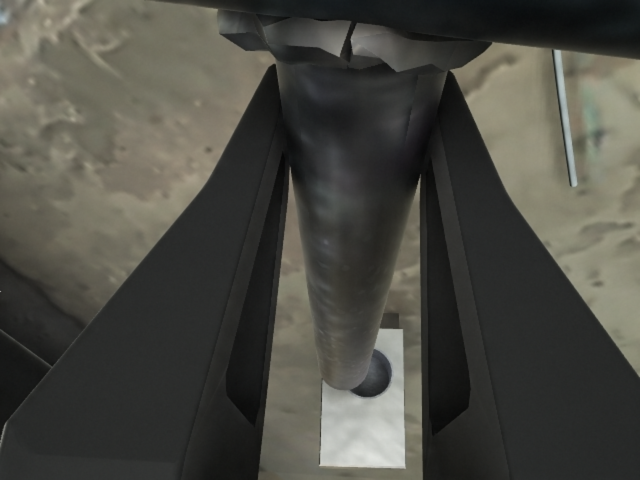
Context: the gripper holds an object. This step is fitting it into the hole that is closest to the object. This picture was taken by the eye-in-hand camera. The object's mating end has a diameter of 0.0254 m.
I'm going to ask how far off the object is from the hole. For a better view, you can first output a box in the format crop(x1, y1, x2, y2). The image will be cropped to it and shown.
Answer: crop(280, 300, 430, 450)
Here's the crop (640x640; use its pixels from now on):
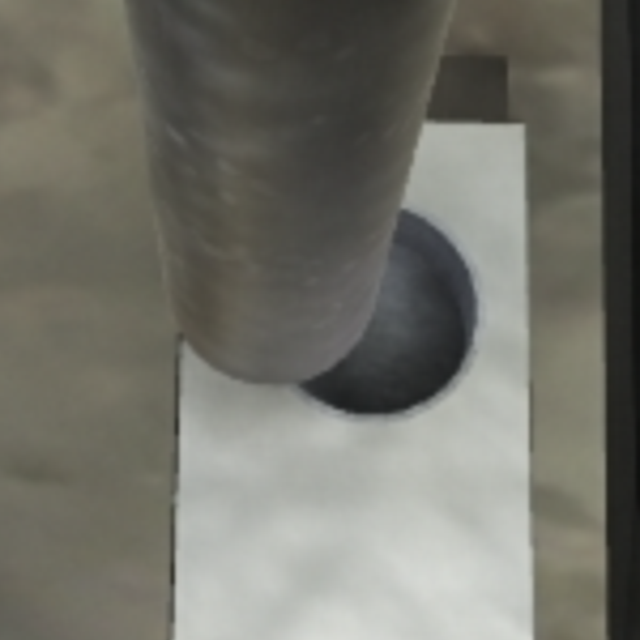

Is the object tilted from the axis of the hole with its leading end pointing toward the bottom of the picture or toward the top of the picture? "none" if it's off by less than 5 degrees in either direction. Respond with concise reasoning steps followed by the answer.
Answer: Leading end at [270, 278]
50 mm back along its center line: [279, 191]
If it were straight, that would be at [275, 182]
The difference has a component of 8.8 px toward the bottom of the picture
At about 9.63 px/mm, that's 8.8 / 9.63 = 0.9 mm
Its back end leans asin(0.9 / 50) = 1° that way, so its leading end points toward the top of the picture
Answer: none

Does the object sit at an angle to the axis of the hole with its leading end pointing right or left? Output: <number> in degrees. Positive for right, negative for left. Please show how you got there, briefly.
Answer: Leading end at [270, 278]
50 mm back along its center line: [279, 191]
If it were straight, that would be at [275, 182]
The difference has a component of 3.7 px right
At about 9.76 px/mm, that's 3.7 / 9.76 = 0.4 mm
Its back end leans asin(0.4 / 50) = 0° that way
Answer: 0
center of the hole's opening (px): [370, 308]
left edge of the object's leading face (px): [164, 278]
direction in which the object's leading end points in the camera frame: [0.02, 0.36, 0.93]

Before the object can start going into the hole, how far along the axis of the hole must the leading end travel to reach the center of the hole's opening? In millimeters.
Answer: Can't tell exactly from nearly end-on: about 0 to 18 mm. A look from the side would help.
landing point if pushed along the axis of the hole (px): [269, 300]
